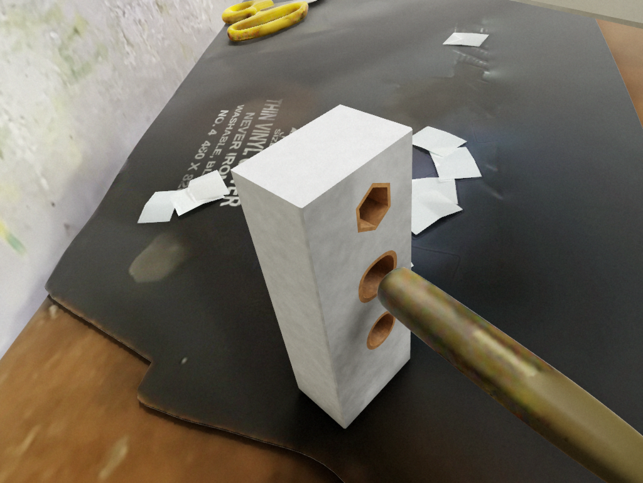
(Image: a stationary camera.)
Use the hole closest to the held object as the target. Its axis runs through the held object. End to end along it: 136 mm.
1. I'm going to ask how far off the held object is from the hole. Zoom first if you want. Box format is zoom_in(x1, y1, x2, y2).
zoom_in(260, 160, 530, 430)
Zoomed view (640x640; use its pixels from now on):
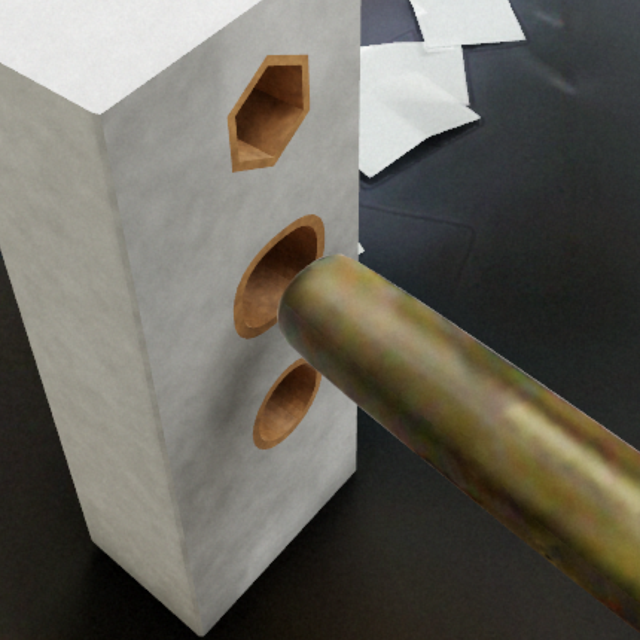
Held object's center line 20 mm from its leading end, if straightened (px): [453, 376]
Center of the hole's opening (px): [280, 276]

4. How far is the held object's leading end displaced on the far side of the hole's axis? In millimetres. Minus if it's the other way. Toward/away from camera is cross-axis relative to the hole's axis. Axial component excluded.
-1.8
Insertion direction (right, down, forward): [-0.70, -0.41, 0.58]
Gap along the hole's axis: 4.1 mm

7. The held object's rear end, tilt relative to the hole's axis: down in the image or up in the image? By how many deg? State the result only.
6° down
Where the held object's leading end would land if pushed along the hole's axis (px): [275, 271]
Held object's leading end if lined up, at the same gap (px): [307, 292]
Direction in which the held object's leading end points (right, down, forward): [-0.65, -0.50, 0.57]
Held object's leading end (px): [302, 288]
